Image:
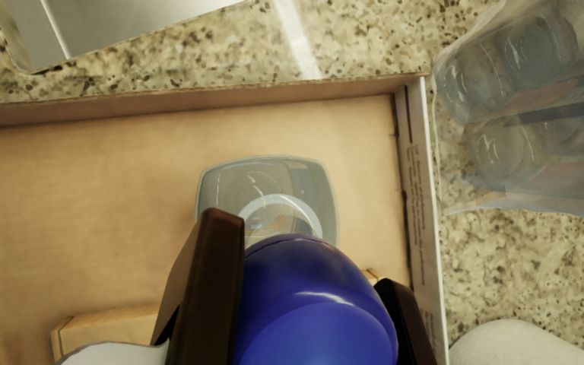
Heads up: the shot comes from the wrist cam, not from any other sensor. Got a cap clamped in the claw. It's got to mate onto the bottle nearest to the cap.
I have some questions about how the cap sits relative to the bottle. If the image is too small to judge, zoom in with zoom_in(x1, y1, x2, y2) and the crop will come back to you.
zoom_in(150, 145, 370, 365)
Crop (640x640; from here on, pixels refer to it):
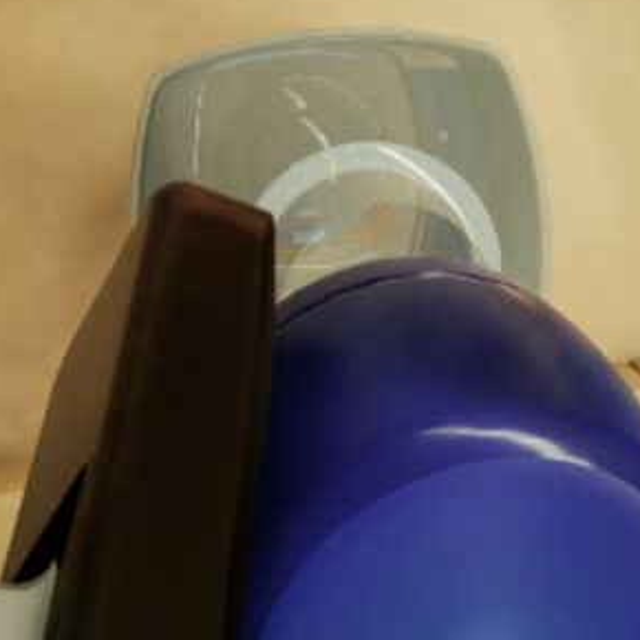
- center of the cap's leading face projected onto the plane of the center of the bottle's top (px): (347, 326)
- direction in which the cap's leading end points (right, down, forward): [-0.23, -0.25, 0.94]
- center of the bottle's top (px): (390, 312)
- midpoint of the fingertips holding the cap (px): (429, 374)
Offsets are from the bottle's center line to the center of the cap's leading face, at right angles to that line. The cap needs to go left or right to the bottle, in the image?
Right
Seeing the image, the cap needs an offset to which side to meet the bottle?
The right
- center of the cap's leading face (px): (397, 446)
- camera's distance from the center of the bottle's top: 11.7 cm
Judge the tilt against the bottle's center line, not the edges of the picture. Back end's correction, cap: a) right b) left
b
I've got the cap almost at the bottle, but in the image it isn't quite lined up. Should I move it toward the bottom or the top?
top
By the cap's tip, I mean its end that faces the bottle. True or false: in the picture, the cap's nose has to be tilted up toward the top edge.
False
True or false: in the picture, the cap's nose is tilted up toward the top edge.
True
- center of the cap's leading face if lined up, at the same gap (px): (458, 425)
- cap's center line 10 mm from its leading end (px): (431, 531)
